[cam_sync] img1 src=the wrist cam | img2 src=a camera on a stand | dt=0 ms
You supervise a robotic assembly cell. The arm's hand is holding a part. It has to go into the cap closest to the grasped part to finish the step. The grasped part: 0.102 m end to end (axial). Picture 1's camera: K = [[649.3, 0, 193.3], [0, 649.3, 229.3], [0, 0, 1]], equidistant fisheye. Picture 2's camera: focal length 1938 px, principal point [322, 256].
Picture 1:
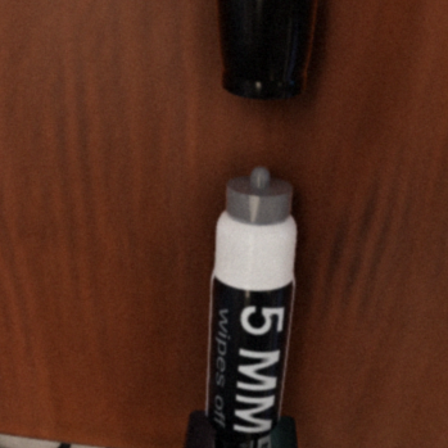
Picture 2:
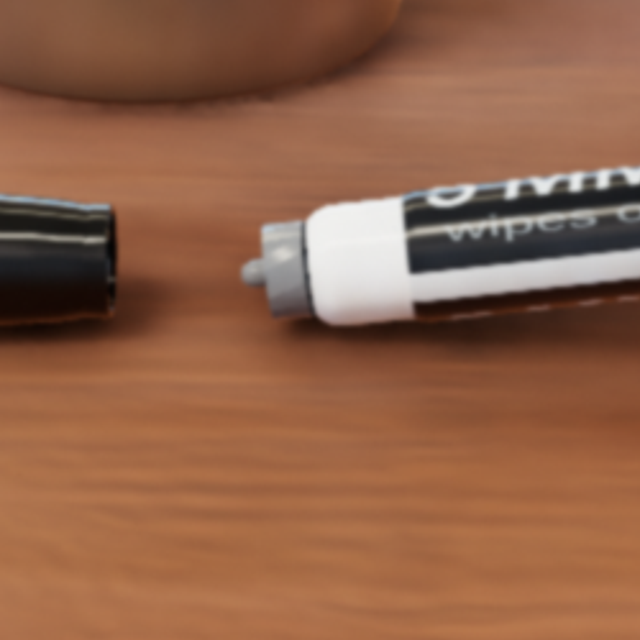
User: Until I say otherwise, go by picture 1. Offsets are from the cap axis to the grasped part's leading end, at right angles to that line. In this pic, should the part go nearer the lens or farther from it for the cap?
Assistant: Nearer
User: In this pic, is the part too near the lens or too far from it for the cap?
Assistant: Too far
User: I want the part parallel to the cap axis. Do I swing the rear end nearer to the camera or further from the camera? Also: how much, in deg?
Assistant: Further, 9°
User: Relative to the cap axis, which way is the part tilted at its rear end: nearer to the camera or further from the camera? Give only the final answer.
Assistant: Nearer
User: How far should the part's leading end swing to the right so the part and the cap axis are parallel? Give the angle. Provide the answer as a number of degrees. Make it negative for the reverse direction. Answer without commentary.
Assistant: -1
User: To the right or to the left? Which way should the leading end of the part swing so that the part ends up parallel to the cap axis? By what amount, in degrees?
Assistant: Left, 1°
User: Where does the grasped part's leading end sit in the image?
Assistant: [260, 166]
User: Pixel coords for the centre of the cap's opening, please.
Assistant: [263, 86]
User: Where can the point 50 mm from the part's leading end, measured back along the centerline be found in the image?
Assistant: [245, 378]
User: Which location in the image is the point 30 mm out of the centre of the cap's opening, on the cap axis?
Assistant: [257, 227]
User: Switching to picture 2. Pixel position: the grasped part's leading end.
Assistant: [240, 275]
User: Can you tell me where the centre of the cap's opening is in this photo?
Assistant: [112, 261]
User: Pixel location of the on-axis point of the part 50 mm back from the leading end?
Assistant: [610, 234]
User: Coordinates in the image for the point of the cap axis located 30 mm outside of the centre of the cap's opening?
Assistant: [334, 264]
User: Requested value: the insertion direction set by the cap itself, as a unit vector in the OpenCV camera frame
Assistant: [-1.00, -0.02, -0.02]
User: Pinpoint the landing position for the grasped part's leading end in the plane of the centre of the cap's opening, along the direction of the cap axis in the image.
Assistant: [112, 273]
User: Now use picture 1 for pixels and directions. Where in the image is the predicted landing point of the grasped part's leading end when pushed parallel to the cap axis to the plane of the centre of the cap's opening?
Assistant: [264, 82]
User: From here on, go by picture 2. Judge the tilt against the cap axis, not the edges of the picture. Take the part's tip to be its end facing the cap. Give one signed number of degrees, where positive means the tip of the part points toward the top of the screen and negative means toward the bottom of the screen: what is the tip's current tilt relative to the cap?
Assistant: -7
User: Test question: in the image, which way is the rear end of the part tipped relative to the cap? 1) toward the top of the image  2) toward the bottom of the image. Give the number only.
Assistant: 1
